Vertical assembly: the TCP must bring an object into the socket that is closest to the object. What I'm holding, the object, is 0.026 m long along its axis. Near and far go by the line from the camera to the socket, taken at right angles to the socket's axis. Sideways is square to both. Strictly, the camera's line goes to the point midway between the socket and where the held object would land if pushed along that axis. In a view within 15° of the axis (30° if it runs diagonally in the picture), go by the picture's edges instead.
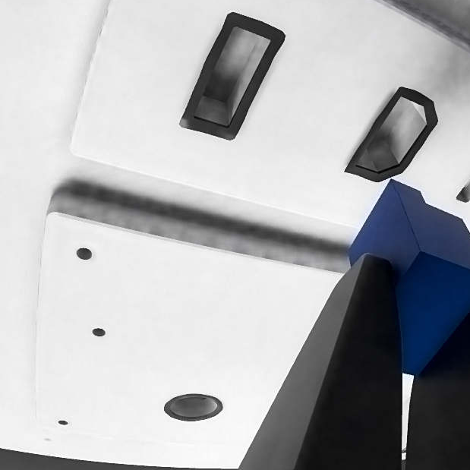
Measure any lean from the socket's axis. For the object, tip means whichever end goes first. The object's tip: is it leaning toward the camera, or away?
away
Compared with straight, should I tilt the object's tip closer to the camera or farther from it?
Closer to the camera.
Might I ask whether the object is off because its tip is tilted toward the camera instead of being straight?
No
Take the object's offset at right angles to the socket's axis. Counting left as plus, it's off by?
9 mm
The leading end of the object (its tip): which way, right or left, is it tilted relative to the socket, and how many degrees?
Right, 3°
